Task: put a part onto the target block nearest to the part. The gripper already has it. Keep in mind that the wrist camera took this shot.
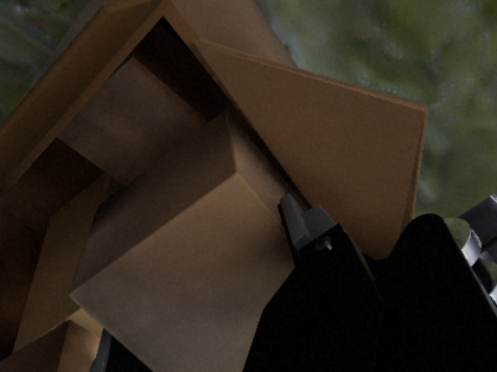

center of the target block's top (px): [134, 131]
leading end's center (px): [209, 212]
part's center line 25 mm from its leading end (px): [211, 247]
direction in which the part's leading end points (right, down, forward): [-0.08, -0.38, 0.92]
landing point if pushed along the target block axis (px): [205, 120]

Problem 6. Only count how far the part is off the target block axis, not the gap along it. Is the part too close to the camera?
Yes.

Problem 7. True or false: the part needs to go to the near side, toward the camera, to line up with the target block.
False

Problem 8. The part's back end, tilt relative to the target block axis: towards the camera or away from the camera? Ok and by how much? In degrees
14° towards

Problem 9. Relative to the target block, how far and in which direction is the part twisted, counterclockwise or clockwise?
It's twisted 5° clockwise.

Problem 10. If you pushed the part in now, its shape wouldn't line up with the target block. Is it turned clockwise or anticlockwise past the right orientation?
It's turned clockwise past it.

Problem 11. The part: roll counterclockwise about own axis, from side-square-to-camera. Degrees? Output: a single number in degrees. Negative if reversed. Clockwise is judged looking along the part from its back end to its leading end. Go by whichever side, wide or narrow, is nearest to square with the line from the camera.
36
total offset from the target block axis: 3.38 cm
